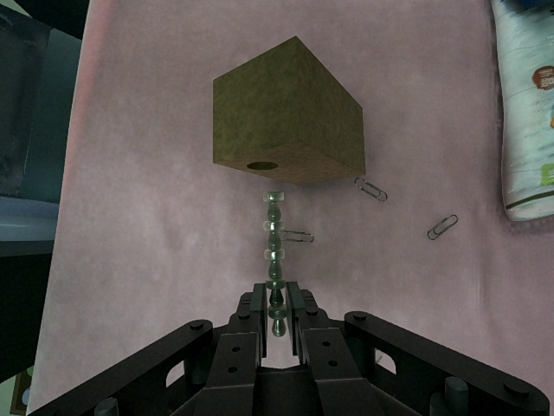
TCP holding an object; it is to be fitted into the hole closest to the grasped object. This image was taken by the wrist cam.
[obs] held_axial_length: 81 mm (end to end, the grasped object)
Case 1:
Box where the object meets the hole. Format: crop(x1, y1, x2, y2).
crop(200, 110, 360, 270)
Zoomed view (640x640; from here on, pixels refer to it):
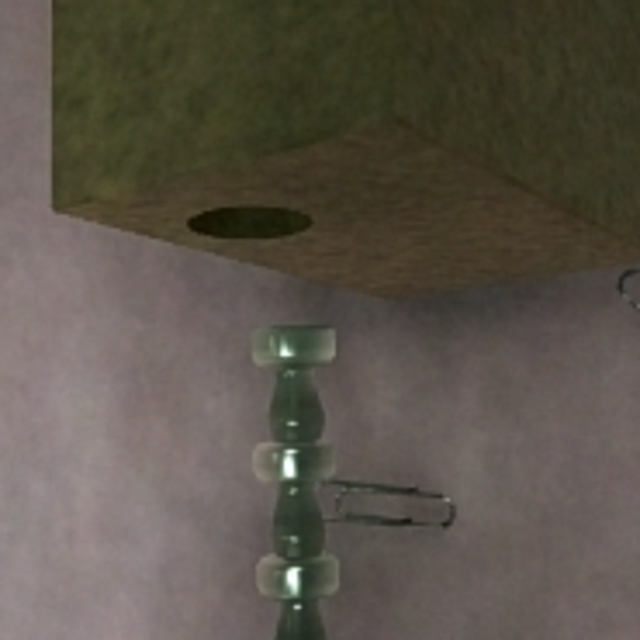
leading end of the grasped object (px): [292, 326]
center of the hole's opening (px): [250, 223]
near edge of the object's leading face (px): [293, 325]
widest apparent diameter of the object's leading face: 83 px
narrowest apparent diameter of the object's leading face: 2 px
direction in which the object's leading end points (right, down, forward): [-0.04, -1.00, -0.04]
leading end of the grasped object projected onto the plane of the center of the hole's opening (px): [290, 230]

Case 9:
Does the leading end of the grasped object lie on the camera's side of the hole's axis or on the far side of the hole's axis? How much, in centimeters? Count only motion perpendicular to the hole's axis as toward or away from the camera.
far side, 0.36 cm

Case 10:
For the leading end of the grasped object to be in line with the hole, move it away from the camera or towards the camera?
towards

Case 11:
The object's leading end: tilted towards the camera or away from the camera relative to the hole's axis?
towards

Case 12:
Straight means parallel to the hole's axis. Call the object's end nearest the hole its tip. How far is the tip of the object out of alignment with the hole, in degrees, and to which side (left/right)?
1.6 degrees, left

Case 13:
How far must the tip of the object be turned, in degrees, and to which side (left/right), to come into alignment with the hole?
1.6 degrees, right
